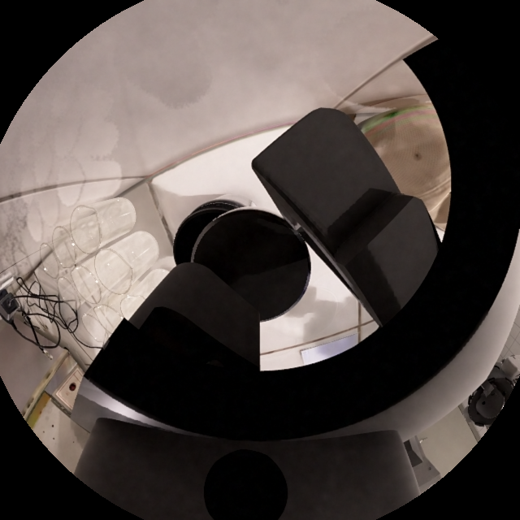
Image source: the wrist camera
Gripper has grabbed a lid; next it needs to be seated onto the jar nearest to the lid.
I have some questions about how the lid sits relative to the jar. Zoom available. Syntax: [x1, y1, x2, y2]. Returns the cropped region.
[110, 140, 410, 440]
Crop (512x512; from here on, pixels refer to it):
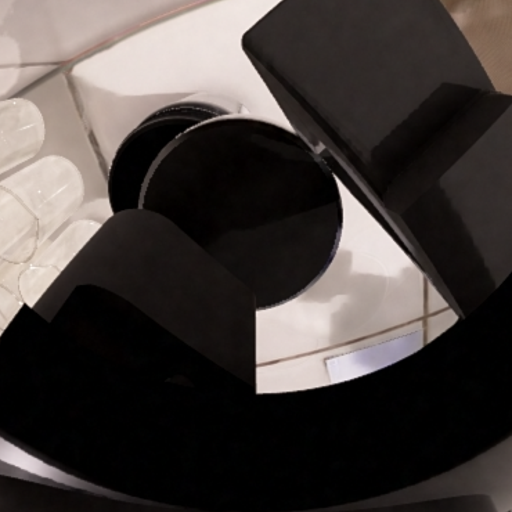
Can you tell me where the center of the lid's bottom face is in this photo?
(242, 208)
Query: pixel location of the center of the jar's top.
(179, 197)
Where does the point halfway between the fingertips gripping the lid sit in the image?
(247, 213)
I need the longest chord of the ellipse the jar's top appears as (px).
155
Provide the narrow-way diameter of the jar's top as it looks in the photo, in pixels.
143
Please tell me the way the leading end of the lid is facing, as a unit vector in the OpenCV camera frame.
[0.03, -0.33, 0.94]
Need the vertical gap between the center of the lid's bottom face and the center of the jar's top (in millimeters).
4.4
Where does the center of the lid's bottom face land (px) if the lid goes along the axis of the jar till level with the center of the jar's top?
(242, 203)
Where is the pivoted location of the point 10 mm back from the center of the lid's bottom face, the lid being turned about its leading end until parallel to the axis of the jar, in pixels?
(241, 221)
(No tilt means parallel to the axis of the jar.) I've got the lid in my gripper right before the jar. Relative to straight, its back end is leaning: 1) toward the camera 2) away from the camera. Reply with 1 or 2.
1
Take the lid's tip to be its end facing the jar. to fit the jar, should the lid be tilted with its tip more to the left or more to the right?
left
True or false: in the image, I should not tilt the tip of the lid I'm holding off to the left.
False
